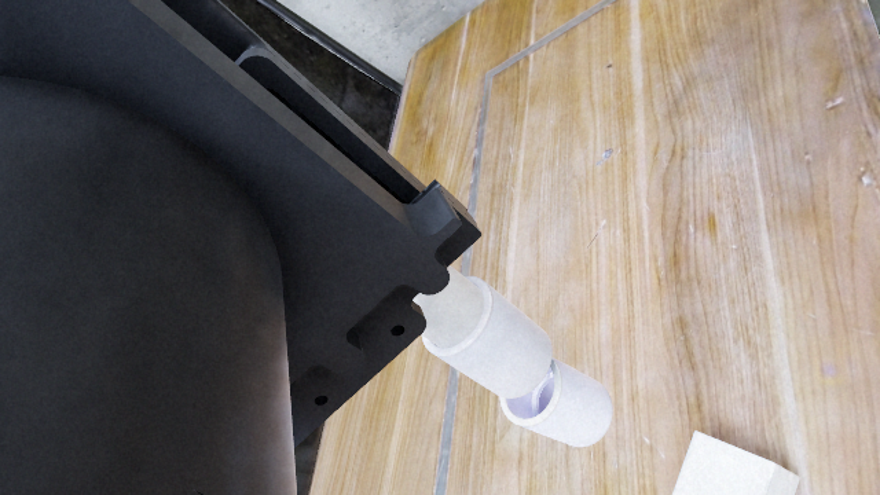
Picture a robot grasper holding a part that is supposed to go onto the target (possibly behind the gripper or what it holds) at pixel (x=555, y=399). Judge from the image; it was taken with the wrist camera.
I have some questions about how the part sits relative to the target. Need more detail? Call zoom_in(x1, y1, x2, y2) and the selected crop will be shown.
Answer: zoom_in(350, 195, 650, 495)
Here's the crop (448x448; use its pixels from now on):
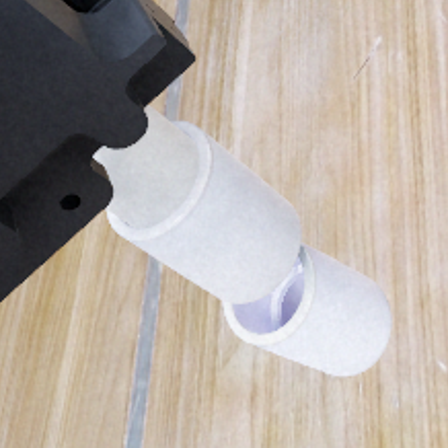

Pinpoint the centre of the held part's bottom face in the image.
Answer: (250, 247)

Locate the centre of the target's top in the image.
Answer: (305, 305)

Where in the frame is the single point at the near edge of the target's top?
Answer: (339, 321)

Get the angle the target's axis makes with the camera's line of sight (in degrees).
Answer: 38

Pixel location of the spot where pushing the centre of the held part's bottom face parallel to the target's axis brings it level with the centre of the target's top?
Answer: (327, 284)

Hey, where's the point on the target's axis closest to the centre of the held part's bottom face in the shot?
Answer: (228, 270)

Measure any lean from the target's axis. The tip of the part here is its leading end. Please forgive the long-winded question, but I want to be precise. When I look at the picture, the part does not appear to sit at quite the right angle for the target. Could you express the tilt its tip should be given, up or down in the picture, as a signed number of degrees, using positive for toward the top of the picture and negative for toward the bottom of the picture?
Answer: +7°

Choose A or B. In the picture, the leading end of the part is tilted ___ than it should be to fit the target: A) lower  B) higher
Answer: A

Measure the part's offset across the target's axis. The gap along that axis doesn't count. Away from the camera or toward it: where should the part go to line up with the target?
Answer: Away from it

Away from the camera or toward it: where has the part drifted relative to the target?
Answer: Toward it

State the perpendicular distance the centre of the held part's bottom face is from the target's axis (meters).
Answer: 0.0097
